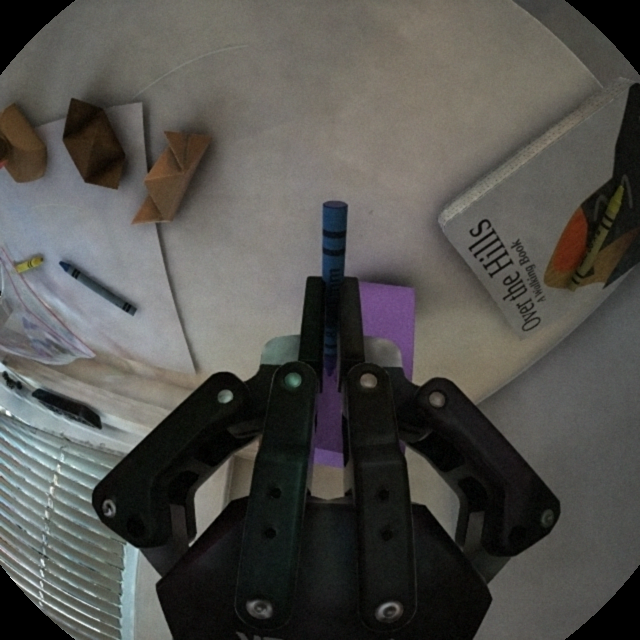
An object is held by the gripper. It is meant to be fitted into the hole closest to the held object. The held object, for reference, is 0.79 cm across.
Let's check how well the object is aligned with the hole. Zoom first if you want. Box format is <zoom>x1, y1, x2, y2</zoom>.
<zoom>300, 320, 400, 420</zoom>
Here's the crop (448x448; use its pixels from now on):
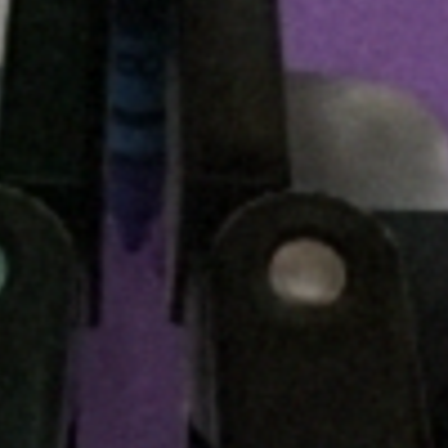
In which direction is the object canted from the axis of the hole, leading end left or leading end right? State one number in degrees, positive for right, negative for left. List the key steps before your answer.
Leading end at (131, 247)
30 mm back along its center line: (139, 58)
If it were straight, that would be at (114, 91)
The difference has a component of 27.3 px right
At about 10.57 px/mm, that's 27.3 / 10.57 = 2.6 mm
Its tail end leans asin(2.6 / 30) = 5° that way, so its leading end points left
Answer: -5
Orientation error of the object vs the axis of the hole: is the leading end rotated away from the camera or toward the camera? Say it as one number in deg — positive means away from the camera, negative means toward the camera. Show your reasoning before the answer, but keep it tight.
If it were straight, the object would be seen about 29° from end-on
It's seen about 37° from end-on
Its tail end leans 37 - 29 = 8° away from the camera, so its leading end points toward the camera
Answer: -8
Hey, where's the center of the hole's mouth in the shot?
(186, 252)
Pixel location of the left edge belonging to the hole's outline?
(147, 255)
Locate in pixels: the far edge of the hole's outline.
(183, 218)
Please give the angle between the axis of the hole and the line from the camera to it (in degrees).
29°
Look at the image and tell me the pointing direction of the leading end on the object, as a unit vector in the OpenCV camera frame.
[0.00, 0.75, 0.67]
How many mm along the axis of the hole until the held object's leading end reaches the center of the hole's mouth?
2.6 mm
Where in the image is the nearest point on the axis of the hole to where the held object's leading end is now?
(186, 241)
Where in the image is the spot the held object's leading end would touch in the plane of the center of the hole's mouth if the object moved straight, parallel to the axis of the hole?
(133, 258)
